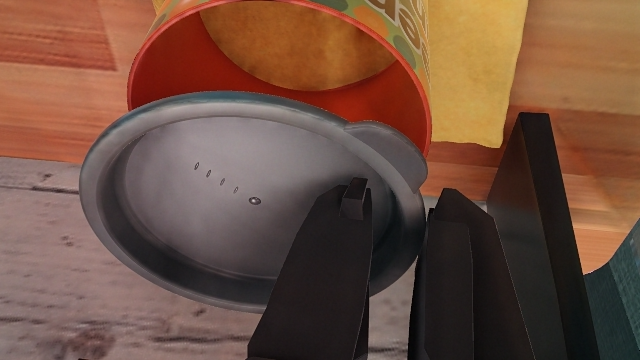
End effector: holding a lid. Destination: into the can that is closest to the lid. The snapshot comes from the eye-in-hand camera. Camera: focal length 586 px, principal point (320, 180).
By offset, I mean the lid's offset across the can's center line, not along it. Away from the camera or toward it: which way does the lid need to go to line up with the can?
toward
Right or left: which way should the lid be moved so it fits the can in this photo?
right
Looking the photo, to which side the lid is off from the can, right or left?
Left
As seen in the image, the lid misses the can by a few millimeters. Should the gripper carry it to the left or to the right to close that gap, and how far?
To the right, 1 mm
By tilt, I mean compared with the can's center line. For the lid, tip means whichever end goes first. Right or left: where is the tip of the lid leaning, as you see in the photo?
left
